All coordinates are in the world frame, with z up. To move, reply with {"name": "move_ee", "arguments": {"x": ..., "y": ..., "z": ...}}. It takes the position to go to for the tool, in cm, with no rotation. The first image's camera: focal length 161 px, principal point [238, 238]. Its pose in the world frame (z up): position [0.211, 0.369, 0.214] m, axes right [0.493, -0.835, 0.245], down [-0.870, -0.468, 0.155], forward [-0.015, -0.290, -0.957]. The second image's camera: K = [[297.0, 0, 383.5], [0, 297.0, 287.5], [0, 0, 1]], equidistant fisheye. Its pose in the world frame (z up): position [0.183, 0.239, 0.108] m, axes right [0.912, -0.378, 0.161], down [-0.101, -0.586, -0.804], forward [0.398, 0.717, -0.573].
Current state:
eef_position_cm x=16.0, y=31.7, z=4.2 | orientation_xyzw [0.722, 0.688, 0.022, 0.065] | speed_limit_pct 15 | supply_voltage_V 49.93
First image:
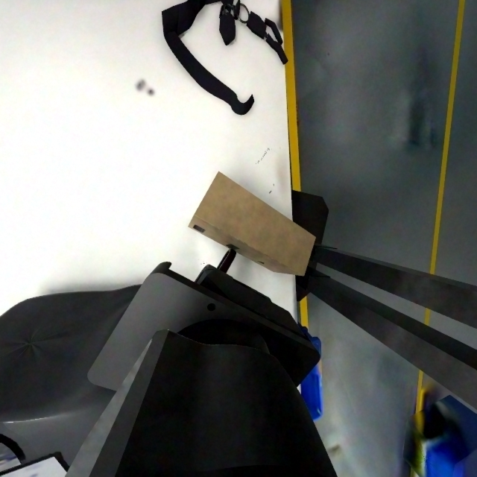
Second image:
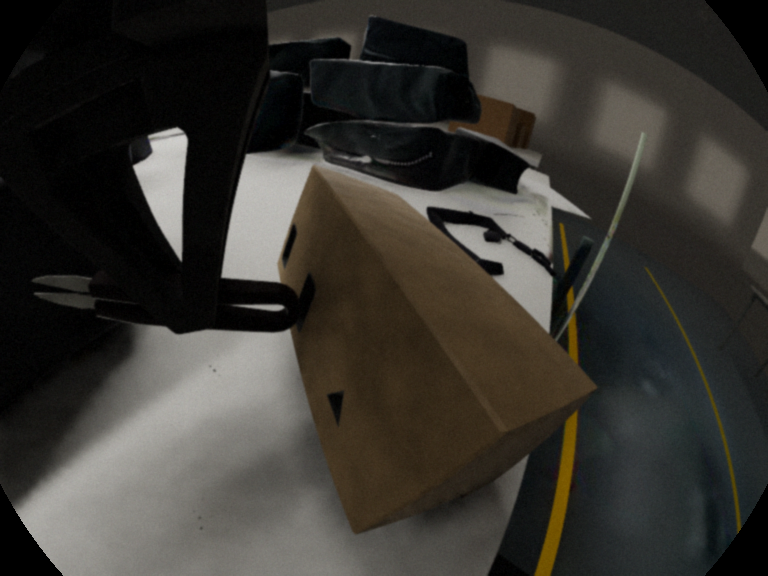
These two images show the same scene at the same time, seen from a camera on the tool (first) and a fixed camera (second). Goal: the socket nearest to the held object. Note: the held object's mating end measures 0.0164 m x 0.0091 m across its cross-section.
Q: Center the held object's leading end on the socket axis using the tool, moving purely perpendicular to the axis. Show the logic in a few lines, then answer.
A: Now at x=16.0, y=31.7, z=4.2
Move by x=0.0, y=0.3, z=0.1
x: 16.0 + 0.0 = 16.0
y: 31.7 + 0.3 = 32.0
z: 4.2 + 0.1 = 4.3
Answer: {"name": "move_ee", "arguments": {"x": 16.0, "y": 32.0, "z": 4.3}}

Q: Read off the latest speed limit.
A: 15%
